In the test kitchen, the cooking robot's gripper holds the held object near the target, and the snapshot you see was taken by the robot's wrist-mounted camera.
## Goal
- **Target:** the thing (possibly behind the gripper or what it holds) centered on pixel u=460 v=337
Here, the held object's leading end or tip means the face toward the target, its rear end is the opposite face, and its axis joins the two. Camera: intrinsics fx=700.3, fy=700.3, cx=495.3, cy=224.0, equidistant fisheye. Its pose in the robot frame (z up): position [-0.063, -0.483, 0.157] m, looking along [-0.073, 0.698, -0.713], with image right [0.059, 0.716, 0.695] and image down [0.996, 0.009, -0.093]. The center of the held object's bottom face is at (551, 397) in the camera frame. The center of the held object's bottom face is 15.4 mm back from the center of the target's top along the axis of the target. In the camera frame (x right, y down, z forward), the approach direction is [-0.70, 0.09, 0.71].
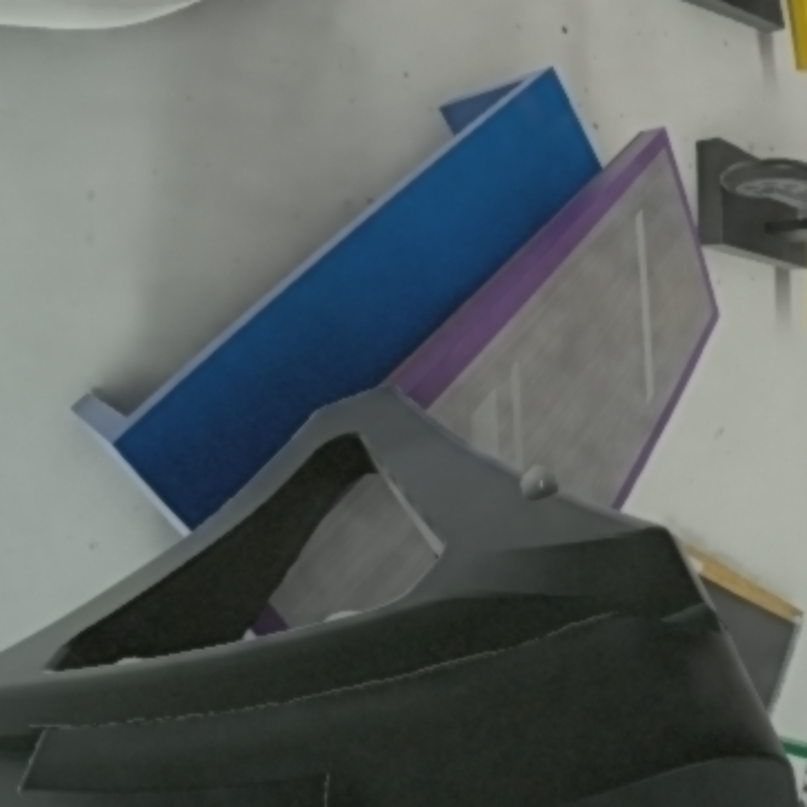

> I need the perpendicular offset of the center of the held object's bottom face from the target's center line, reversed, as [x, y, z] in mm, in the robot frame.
[-15.4, -13.9, 0.0]
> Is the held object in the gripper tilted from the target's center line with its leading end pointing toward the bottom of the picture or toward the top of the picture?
Down
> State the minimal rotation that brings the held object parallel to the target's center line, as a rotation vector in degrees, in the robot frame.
[8, 2, 0]
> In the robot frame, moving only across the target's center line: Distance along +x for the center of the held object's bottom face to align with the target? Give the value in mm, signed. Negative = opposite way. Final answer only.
-15
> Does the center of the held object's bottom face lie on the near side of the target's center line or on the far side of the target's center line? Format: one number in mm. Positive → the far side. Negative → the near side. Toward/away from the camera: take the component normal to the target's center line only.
17
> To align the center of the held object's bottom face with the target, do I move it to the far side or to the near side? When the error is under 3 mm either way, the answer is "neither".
Near side
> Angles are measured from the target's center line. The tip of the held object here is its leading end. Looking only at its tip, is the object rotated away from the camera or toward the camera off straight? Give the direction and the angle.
Toward the camera, 8°
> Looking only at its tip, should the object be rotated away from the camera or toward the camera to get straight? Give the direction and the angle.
Away from the camera, 8°
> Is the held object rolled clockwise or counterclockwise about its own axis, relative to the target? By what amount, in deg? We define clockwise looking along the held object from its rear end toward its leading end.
7° clockwise
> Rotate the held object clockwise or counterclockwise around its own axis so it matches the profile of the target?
Counterclockwise
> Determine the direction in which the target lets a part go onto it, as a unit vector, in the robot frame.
[0.00, 0.00, -1.00]
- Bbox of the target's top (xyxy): [109, 64, 651, 675]
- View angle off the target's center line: 41°
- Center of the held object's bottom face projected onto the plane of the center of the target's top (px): (505, 392)
